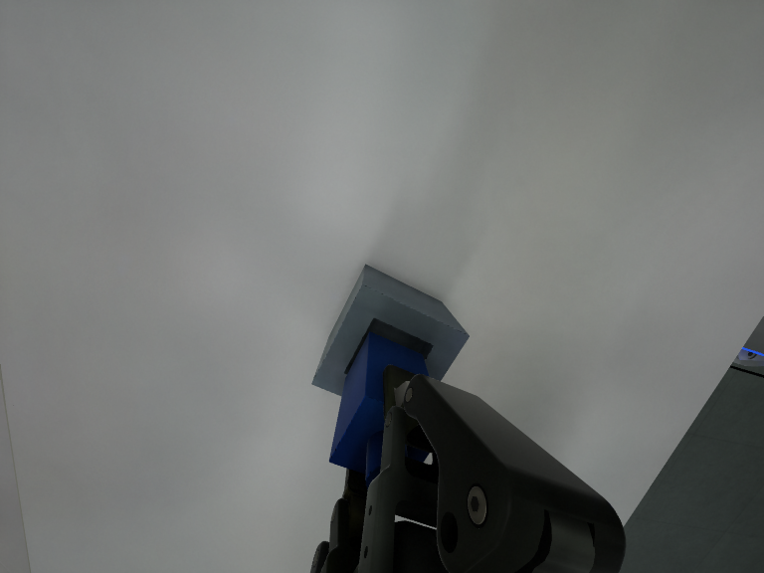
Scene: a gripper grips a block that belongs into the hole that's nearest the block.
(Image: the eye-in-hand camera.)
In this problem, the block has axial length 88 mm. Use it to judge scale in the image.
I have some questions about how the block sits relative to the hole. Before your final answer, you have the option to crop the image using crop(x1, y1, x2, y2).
crop(280, 250, 470, 440)
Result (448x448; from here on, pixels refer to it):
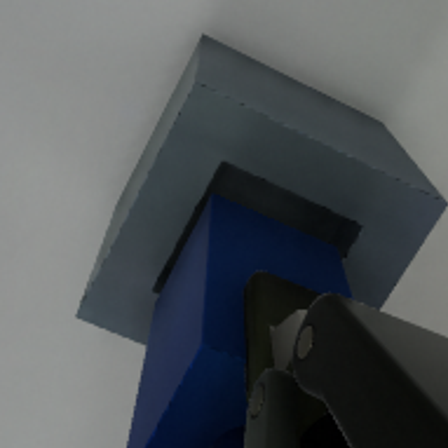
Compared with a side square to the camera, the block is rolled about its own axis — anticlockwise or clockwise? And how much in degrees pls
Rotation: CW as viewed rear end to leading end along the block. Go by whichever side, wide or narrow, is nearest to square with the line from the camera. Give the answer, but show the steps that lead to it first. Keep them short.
Across its leading end, its midline runs from (182, 249) to (305, 301)
Square to the camera, that would run from (176, 278) to (313, 273)
So it's rolled about 28° clockwise
Answer: Clockwise, 28°
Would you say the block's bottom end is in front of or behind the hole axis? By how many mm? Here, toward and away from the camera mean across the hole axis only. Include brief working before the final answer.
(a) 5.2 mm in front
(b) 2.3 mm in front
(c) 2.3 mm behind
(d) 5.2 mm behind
Leading end at (245, 275), hole at (257, 259)
Gap along the axis ≈ 0.7 mm
Pushed straight in, it lands at (244, 274)
Its miss has a component of 14.3 px away from the viewer
Scale that way ≈ 2.74 px/mm
Offset = 14.3 / 2.74 = 5.2 mm
Answer: d
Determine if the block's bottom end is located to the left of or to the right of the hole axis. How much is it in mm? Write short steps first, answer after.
Leading end at (245, 275), hole at (257, 259)
Gap along the axis ≈ 0.7 mm
Pushed straight in, it lands at (244, 274)
Its miss has a component of 13.4 px to the left
Scale that way ≈ 3.09 px/mm
Offset = 13.4 / 3.09 = 4.3 mm
Answer: Left, 4.3 mm
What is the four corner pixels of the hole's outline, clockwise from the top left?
(221, 160), (364, 226), (289, 349), (151, 291)
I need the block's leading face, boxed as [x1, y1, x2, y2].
[154, 191, 337, 353]
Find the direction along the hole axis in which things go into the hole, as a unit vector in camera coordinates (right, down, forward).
[-0.04, -0.26, 0.96]
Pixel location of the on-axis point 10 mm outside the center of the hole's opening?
(258, 276)
